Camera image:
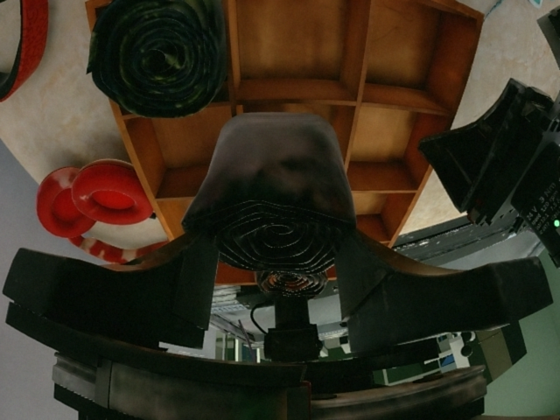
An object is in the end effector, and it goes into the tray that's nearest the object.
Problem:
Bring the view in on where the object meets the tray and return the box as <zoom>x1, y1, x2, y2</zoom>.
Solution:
<zoom>110, 60, 380, 330</zoom>
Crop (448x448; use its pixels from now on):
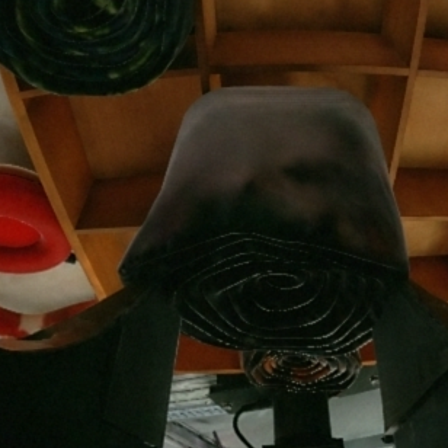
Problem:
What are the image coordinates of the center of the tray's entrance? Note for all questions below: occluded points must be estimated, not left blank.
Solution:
(307, 154)
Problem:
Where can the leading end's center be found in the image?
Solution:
(277, 166)
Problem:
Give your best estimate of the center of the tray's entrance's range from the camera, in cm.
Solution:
18.8 cm
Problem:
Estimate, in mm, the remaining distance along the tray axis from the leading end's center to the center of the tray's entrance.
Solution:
9.9 mm
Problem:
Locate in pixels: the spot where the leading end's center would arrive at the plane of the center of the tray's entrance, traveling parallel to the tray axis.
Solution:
(276, 153)
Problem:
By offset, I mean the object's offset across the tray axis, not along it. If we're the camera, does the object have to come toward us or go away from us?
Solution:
away from us
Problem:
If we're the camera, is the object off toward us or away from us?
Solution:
toward us
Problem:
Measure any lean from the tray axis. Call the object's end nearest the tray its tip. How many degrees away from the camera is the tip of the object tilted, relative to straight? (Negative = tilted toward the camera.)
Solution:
-5°
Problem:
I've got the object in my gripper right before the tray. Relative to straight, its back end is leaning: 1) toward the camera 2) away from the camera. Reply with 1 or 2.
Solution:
2
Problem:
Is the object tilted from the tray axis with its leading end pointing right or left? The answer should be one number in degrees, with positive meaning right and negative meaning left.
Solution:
+5
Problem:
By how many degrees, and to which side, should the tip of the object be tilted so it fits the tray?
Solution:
5° to the left
